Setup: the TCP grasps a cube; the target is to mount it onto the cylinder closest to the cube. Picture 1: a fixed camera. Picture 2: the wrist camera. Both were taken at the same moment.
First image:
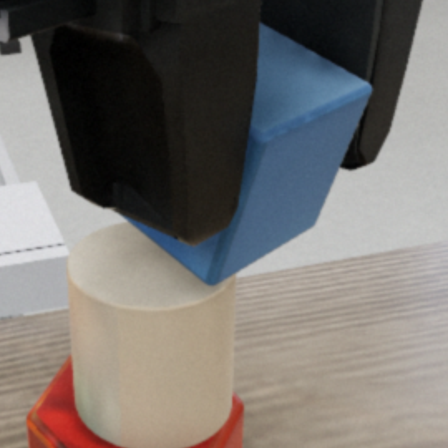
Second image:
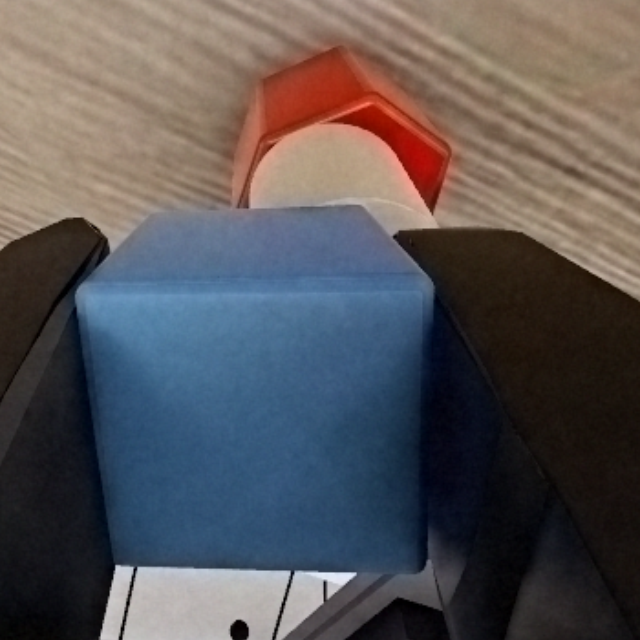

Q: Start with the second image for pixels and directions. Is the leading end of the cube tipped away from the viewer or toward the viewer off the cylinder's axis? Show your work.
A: If it were straight, the cube would be seen about 38° from end-on
It's seen about 22° from end-on
Its rear end leans 38 - 22 = 16° toward the viewer, so its leading end points away from the viewer
Answer: Away
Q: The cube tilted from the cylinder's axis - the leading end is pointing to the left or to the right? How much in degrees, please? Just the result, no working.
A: Left, 1°
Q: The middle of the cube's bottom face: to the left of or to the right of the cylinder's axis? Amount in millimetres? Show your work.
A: Leading end at (258, 307), cylinder at (351, 289)
Gap along the axis ≈ 4.3 mm
Pushed straight on, it lands at (257, 289)
Its miss has a component of 92.3 px to the left
Scale that way ≈ 7.05 px/mm
Offset = 92.3 / 7.05 = 13.1 mm
Answer: Left, 13.1 mm
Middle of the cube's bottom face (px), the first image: (203, 210)
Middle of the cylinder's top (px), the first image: (150, 258)
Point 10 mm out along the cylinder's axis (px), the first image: (149, 206)
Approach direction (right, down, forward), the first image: [0.06, 0.91, 0.42]
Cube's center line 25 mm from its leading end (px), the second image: (256, 407)
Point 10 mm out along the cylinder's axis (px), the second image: (363, 336)
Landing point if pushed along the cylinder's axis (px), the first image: (203, 231)
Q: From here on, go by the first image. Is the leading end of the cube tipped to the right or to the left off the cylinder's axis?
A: Left
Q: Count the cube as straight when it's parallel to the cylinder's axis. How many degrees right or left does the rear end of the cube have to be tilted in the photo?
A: 13° left.
